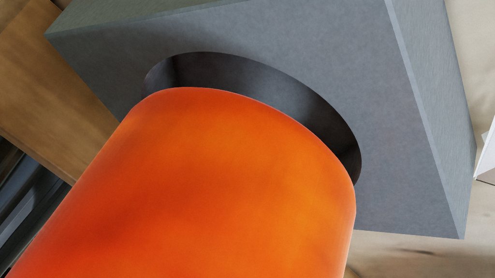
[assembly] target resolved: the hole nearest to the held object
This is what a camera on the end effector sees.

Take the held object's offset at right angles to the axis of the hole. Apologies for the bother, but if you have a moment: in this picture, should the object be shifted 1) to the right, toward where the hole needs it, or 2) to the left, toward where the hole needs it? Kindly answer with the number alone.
2
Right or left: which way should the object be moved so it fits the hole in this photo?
left
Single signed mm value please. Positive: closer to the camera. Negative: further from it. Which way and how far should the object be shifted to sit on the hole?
-7.4
